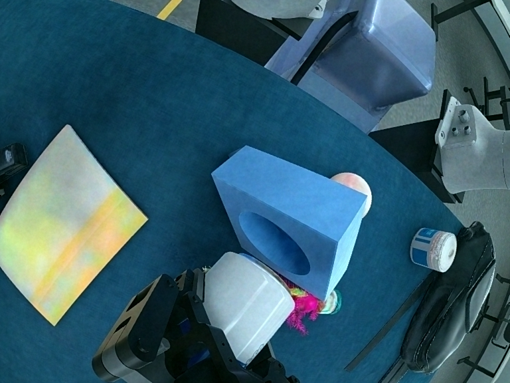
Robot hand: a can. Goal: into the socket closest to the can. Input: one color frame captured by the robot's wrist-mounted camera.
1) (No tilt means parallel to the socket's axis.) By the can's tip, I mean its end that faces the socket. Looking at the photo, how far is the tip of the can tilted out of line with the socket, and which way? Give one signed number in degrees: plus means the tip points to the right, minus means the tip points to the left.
-1.6°
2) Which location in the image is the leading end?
[264, 274]
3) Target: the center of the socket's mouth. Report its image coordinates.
[272, 245]
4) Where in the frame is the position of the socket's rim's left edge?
[239, 216]
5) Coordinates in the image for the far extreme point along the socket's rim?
[264, 255]
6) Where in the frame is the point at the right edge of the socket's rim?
[307, 274]
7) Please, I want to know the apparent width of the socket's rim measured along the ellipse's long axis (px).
90
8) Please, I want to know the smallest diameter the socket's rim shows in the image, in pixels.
31
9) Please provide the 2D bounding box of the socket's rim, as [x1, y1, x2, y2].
[239, 211, 310, 275]
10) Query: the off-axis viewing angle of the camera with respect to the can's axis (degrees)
76.8
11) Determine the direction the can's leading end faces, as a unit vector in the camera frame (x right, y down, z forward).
[0.63, -0.64, 0.44]
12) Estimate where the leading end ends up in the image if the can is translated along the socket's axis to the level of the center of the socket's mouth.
[282, 253]
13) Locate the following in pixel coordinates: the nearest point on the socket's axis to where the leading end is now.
[254, 266]
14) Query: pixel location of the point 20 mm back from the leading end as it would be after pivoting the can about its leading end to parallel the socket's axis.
[247, 294]
